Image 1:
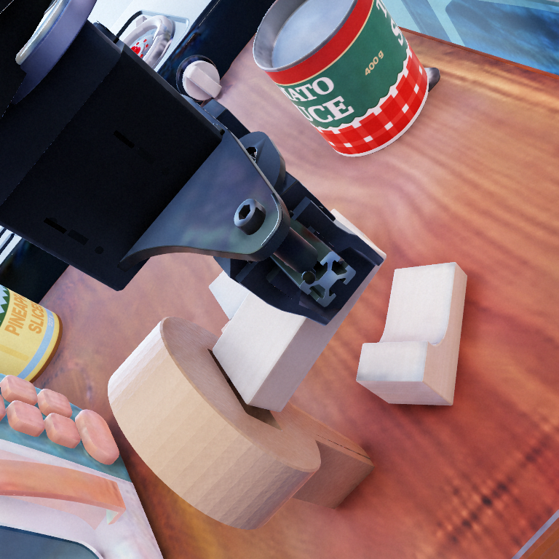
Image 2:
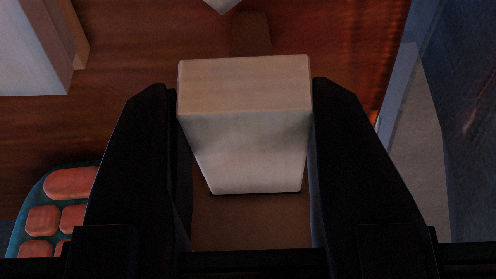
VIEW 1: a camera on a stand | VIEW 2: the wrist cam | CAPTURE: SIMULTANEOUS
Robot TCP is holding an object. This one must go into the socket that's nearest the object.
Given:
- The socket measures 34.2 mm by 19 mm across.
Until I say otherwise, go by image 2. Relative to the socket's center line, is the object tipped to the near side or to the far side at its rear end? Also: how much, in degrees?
11° to the near side

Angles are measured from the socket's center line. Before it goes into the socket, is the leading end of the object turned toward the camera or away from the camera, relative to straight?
away

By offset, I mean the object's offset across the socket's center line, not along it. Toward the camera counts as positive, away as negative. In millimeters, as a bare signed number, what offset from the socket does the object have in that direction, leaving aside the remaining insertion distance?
2.4

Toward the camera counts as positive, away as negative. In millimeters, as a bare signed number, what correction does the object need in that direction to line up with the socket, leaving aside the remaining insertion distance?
-2.4

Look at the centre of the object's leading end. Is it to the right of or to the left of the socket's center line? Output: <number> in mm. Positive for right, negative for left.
+0.3

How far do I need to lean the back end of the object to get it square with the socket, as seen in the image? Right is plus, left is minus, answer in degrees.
2°
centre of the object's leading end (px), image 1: [244, 381]
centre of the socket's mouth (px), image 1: [243, 388]
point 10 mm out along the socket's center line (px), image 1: [263, 366]
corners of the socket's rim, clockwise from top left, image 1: [206, 347], [241, 367], [283, 431], [246, 413]
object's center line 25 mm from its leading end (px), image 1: [284, 320]
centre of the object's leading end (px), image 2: [255, 173]
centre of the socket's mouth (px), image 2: [254, 170]
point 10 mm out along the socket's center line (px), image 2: [254, 155]
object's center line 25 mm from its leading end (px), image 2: [251, 145]
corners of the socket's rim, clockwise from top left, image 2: [206, 149], [301, 146], [306, 193], [205, 196]
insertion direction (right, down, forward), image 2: [0.04, 0.56, 0.83]
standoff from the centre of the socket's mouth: 2.4 mm
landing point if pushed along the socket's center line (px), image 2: [255, 176]
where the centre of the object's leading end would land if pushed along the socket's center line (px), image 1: [239, 386]

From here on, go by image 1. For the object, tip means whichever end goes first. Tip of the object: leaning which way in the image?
Right

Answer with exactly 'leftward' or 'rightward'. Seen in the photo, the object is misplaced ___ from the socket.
leftward

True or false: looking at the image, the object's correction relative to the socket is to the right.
True
